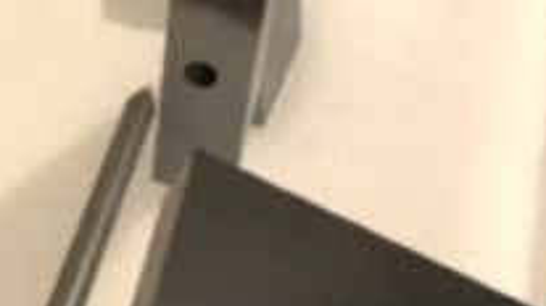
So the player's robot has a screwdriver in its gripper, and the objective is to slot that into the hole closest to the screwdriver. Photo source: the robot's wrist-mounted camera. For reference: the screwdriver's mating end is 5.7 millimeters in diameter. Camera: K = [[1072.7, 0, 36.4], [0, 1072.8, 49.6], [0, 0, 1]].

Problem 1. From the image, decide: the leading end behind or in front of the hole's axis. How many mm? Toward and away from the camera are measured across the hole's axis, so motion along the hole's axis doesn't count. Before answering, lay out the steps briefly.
Leading end at [149, 82], hole at [200, 74]
Gap along the axis ≈ 2.0 mm
Pushed straight in, it lands at [152, 75]
Its miss has a component of 16.1 px away from the viewer
Scale that way ≈ 3.88 px/mm
Offset = 16.1 / 3.88 = 4.1 mm
Final answer: behind, 4.1 mm
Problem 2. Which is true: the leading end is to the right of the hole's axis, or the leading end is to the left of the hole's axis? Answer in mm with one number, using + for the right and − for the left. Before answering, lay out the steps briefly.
Leading end at [149, 82], hole at [200, 74]
Gap along the axis ≈ 2.0 mm
Pushed straight in, it lands at [152, 75]
Its miss has a component of 45.2 px to the left
Scale that way ≈ 5.42 px/mm
Offset = 45.2 / 5.42 = 8.3 mm
Final answer: -8.3
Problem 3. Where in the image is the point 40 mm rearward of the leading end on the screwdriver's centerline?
[88, 243]
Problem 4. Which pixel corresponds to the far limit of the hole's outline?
[196, 86]
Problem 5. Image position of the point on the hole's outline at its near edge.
[204, 62]
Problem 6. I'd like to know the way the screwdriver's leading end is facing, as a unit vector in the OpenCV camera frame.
[0.32, -0.62, 0.72]
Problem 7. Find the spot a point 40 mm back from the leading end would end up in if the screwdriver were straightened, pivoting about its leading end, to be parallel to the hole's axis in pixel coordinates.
[90, 247]
